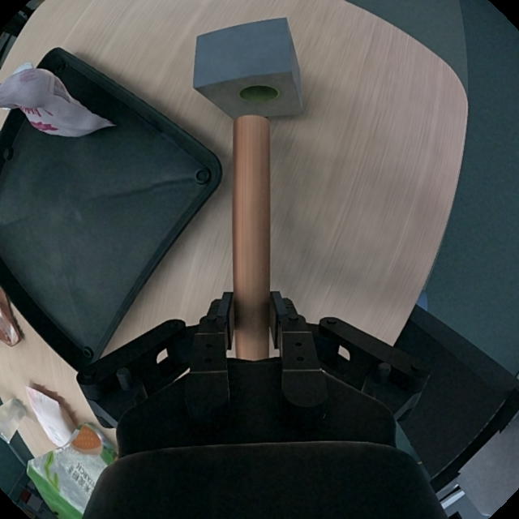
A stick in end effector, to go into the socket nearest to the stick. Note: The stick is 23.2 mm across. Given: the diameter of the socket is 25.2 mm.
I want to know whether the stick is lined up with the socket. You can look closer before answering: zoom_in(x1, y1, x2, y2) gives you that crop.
zoom_in(130, 70, 330, 270)
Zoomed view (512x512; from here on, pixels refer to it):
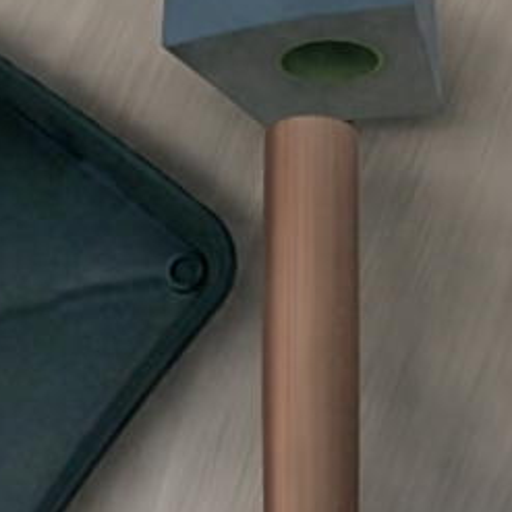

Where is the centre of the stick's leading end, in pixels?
(311, 132)

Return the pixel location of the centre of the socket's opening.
(329, 61)

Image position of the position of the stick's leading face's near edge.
(310, 112)

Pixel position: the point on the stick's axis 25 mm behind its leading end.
(310, 224)

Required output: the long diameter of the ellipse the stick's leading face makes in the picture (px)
94

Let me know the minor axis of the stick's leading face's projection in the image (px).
37

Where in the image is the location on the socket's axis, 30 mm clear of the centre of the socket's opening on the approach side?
(332, 165)

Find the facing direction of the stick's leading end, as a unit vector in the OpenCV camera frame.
[0.00, -0.99, -0.15]

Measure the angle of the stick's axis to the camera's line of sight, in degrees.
65

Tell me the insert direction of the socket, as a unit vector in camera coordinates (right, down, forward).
[-0.02, -0.97, -0.23]

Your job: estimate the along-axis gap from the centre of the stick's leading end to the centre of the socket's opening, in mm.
22

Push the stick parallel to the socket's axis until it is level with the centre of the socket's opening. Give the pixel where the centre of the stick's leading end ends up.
(310, 59)

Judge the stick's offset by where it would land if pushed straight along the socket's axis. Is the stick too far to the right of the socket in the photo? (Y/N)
N

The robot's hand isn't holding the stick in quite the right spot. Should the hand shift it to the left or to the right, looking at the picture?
It should shift it to the right.

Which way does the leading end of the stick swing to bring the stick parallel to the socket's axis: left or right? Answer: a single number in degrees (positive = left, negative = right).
1

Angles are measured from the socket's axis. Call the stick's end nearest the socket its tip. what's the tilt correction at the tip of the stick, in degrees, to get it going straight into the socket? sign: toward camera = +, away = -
+5°

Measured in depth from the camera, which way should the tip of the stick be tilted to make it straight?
Toward the camera

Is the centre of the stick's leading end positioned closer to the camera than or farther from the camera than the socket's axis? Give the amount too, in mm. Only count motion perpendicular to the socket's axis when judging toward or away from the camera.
2 mm closer
